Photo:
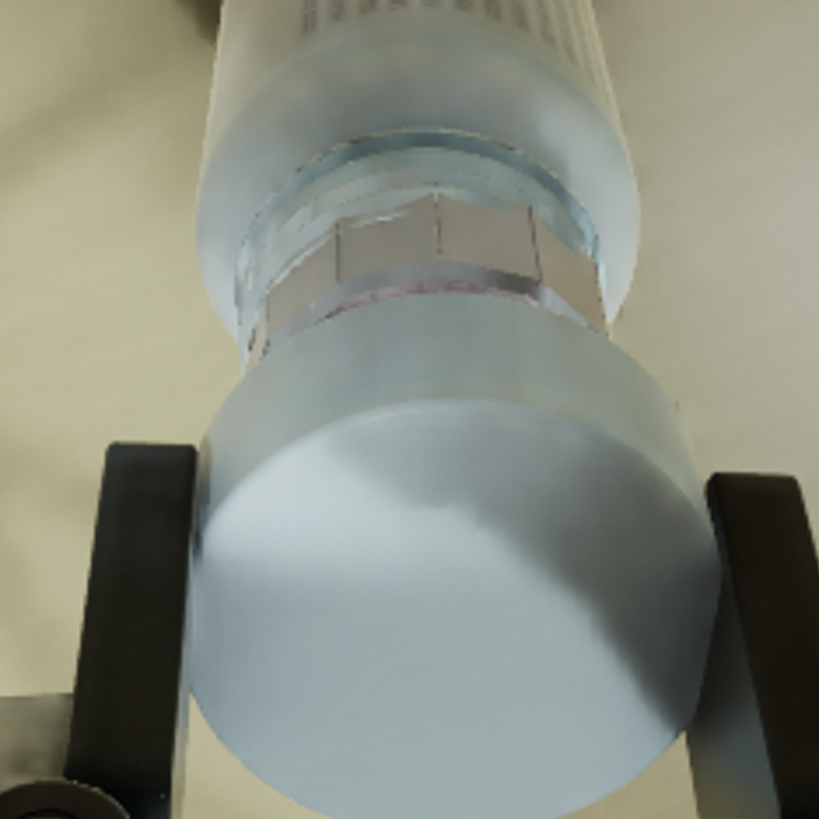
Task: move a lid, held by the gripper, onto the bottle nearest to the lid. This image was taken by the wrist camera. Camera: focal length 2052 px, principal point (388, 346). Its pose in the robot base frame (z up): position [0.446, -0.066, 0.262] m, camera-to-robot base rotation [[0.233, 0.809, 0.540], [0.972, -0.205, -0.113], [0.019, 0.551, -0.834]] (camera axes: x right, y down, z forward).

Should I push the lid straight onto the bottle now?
No. Tilt the lid's tail end 3° away from the camera, pivoting on its leading end. Move the lid 8.9 mm away from the camera. Then push it straight on.

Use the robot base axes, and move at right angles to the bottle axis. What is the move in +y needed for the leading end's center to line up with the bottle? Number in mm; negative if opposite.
-1.7

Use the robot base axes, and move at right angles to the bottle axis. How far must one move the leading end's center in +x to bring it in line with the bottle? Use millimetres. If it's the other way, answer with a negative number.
8.7

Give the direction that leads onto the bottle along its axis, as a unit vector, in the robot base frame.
[0.00, 0.00, -1.00]

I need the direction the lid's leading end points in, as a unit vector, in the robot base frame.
[0.06, -0.01, -1.00]

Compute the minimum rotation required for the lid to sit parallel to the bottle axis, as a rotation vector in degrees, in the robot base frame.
[1, 3, 0]

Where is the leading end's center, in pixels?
(444, 515)

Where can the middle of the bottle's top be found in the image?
(436, 423)

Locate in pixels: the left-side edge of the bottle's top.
(243, 436)

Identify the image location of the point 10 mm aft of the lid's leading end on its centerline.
(449, 585)

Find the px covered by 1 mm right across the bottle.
10.1

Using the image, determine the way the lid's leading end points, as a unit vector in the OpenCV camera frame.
[-0.02, -0.50, 0.86]

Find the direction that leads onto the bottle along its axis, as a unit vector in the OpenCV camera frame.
[-0.02, -0.55, 0.83]

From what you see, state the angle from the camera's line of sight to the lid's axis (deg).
35

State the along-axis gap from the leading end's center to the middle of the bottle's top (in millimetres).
26.0

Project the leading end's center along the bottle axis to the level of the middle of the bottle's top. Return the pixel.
(433, 349)
